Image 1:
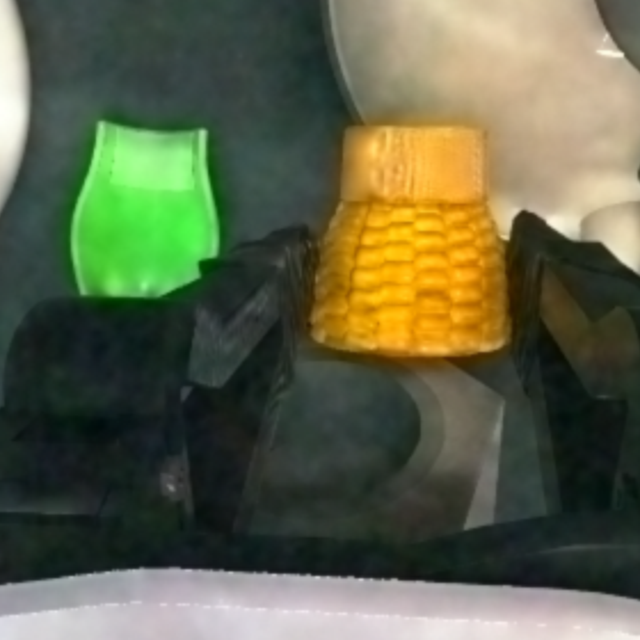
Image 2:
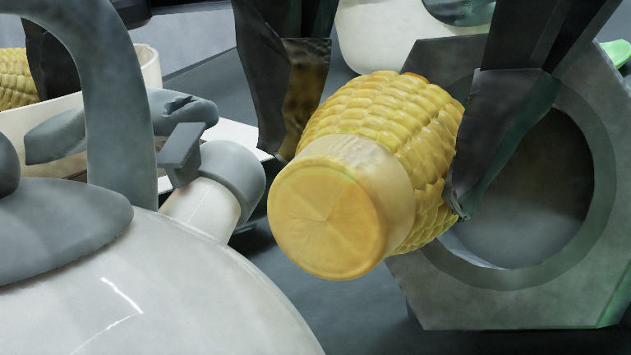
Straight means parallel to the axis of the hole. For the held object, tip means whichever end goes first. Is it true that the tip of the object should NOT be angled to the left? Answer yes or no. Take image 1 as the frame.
yes
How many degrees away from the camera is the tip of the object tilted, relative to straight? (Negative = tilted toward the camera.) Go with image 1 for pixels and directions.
-26°
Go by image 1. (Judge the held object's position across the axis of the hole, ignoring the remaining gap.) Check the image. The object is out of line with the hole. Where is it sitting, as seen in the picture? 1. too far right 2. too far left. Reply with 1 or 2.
1
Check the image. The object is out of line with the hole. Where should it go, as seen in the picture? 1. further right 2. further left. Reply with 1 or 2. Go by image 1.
2
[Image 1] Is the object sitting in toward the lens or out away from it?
in
